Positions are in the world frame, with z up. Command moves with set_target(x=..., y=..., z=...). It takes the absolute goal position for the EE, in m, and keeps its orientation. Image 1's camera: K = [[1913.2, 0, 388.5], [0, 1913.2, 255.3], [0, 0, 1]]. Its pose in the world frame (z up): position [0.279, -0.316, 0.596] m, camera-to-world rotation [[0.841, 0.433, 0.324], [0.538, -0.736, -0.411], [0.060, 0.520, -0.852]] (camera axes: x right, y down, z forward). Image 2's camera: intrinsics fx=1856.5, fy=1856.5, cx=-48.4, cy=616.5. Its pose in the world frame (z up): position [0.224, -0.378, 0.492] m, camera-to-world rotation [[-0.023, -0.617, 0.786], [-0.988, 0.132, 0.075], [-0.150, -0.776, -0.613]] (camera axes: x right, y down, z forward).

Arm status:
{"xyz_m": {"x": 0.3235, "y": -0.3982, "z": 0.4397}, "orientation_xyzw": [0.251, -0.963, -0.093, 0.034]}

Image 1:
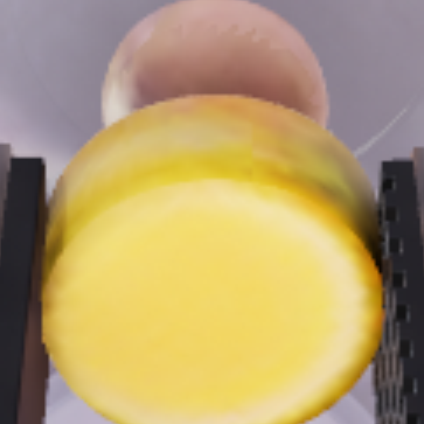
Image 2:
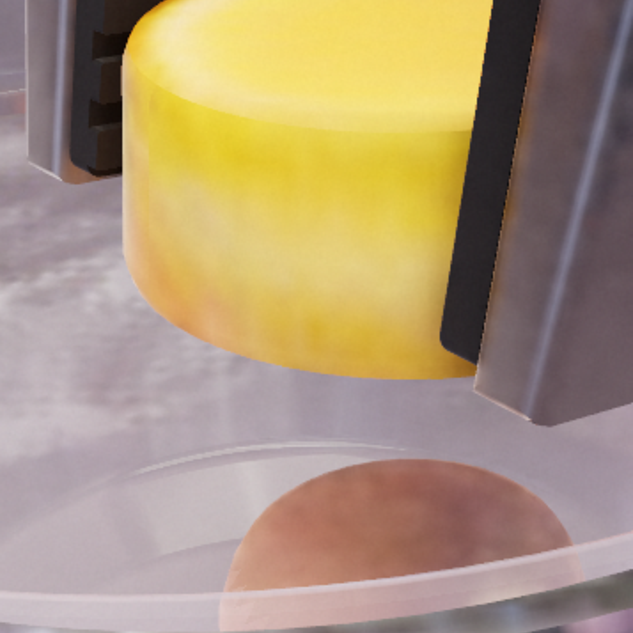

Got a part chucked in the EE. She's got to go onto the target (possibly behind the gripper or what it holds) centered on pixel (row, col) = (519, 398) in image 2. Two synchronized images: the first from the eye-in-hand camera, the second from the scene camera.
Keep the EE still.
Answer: set_target(x=0.3235, y=-0.3982, z=0.4397)
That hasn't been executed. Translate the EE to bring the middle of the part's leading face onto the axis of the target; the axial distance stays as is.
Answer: set_target(x=0.3236, y=-0.3985, z=0.4397)
